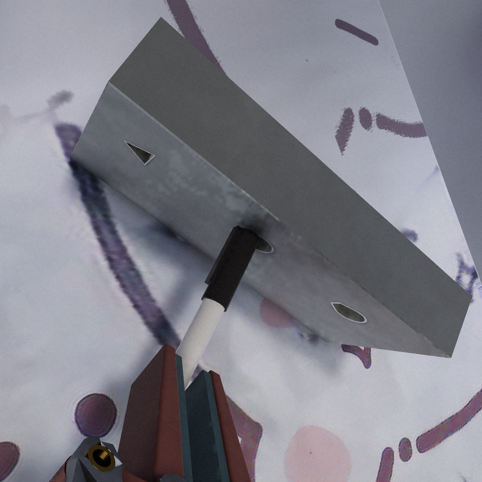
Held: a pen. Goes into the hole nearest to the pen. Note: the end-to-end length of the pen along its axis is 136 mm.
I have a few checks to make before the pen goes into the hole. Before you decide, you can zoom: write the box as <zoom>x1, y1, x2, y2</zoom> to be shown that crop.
<zoom>160, 140, 340, 320</zoom>
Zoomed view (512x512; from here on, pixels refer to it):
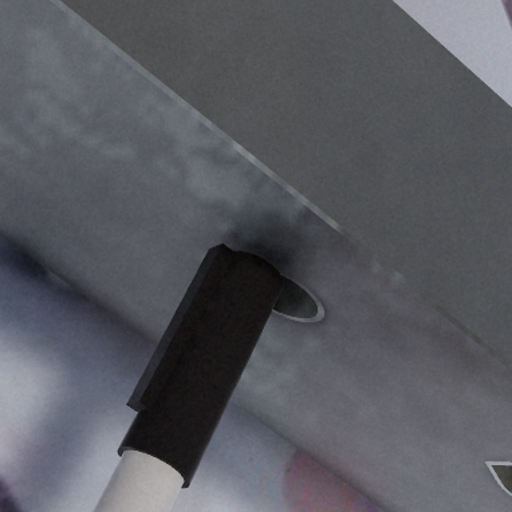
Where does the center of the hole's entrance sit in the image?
[269, 287]
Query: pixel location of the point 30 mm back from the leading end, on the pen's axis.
[160, 438]
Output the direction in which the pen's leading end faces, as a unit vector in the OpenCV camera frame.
[0.41, -0.81, 0.43]
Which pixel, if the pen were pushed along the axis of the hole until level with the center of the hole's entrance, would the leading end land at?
[256, 253]
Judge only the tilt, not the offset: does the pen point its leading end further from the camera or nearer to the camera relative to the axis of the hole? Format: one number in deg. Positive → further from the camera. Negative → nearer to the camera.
+5
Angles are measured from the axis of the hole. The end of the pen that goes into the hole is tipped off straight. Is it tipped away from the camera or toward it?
away
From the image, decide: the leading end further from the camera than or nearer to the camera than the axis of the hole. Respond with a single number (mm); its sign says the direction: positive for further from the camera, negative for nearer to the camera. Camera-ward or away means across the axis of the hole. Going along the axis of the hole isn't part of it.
-9.5
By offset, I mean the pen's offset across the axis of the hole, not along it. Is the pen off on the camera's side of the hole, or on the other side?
the camera's side
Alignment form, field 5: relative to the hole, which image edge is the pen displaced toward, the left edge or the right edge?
Left edge
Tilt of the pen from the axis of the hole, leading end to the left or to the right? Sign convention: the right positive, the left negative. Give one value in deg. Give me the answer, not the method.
-3
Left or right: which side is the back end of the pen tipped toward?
Right
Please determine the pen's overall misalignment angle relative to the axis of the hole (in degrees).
6°
